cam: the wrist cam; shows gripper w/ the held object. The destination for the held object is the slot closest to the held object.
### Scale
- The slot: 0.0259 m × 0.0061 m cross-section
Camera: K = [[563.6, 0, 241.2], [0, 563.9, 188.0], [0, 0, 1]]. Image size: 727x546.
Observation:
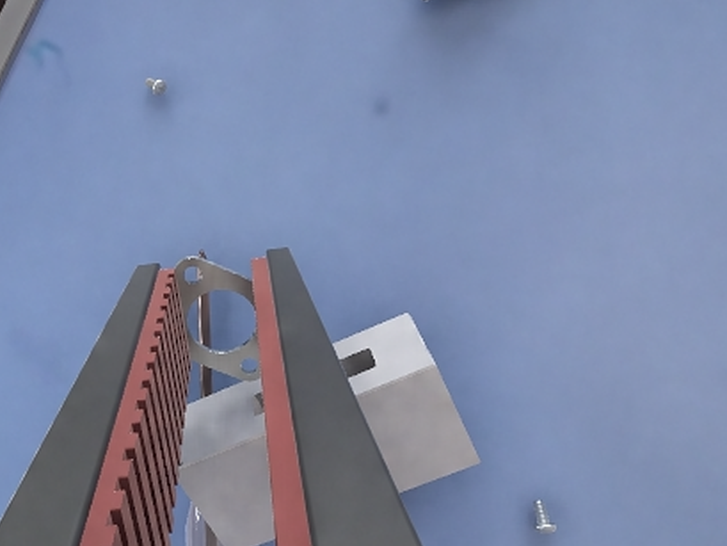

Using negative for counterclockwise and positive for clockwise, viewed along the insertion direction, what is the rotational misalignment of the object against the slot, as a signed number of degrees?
-2.3°
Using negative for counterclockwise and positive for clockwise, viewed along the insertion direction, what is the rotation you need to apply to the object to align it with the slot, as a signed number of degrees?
+2.3°
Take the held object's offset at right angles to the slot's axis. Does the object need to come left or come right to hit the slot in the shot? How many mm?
Right, 9.1 mm
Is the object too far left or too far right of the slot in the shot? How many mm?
Left, 9.1 mm
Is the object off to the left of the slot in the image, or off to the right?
It's off to the left.
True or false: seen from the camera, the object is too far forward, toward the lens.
False
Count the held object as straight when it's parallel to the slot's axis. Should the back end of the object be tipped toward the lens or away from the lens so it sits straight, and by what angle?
Toward the lens, 3.4°
